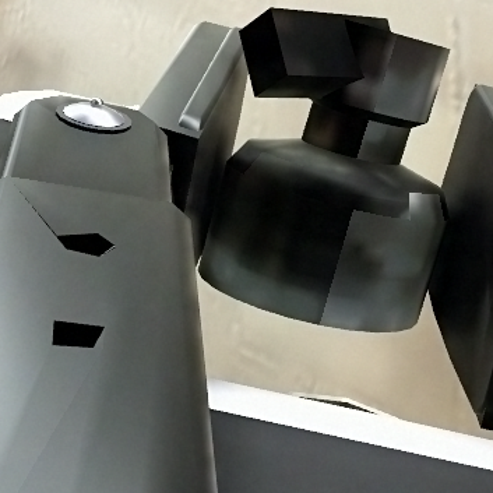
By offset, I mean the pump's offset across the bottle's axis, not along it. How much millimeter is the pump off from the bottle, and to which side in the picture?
8.8 mm to the left
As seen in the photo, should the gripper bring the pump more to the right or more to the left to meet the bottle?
It should bring it more to the right.
